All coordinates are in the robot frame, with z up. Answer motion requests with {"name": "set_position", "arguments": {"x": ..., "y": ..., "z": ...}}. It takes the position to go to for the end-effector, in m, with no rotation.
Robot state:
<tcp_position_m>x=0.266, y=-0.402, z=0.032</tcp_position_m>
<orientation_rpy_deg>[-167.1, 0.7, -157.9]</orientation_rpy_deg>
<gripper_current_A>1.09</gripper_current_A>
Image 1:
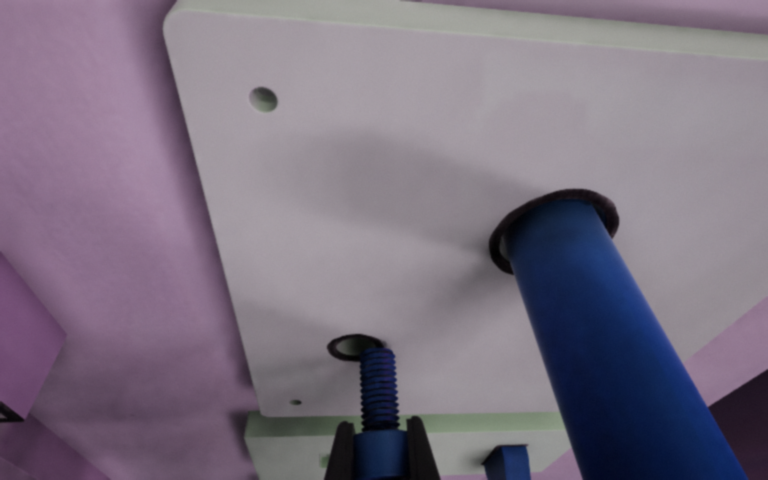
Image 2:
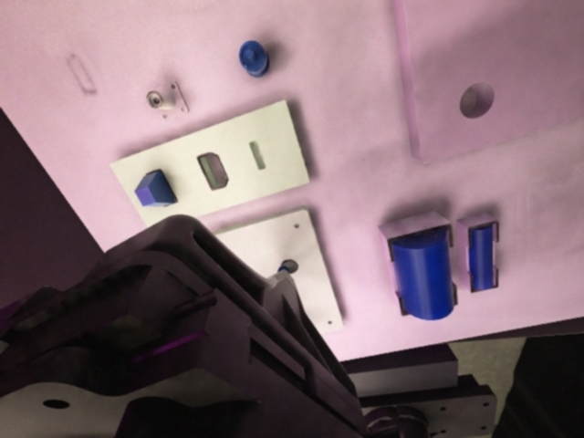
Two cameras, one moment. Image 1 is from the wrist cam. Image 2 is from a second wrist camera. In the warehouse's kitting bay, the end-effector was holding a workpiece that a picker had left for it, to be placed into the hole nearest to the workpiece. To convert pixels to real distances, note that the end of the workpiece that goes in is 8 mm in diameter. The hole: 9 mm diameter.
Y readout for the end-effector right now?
-0.402 m
